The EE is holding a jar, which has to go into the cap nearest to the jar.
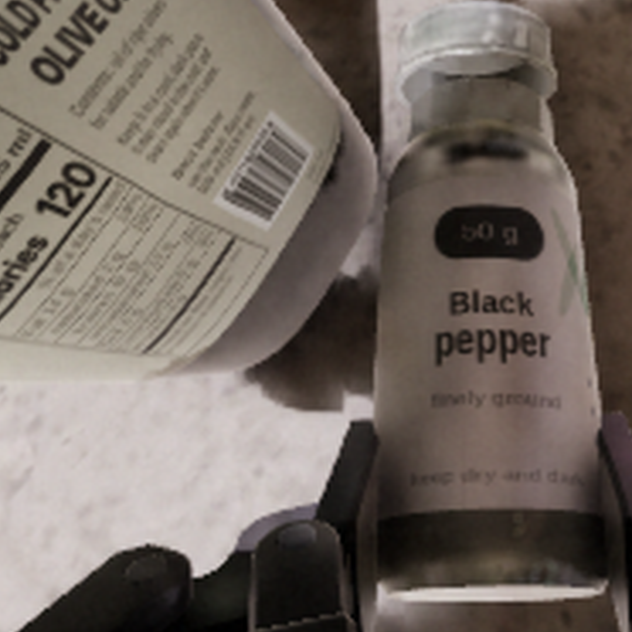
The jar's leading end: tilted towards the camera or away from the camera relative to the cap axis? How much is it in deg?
11° away
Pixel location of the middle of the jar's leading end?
(479, 119)
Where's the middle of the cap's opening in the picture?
(475, 88)
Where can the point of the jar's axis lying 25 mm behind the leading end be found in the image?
(481, 207)
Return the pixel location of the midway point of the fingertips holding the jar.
(491, 460)
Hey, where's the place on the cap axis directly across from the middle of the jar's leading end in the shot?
(476, 116)
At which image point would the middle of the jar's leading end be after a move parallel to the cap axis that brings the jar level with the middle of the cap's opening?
(477, 91)
